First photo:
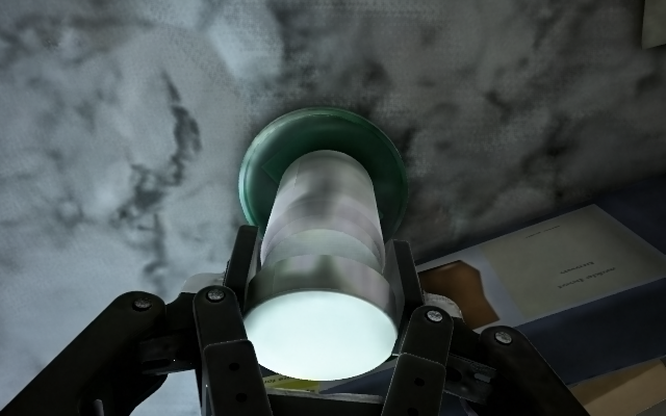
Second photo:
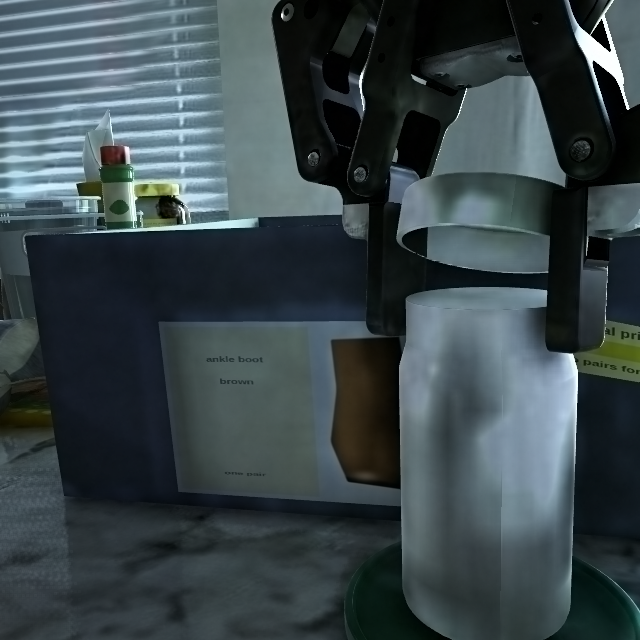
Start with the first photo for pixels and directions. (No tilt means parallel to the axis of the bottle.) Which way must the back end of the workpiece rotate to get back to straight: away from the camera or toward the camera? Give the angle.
Toward the camera, 20°
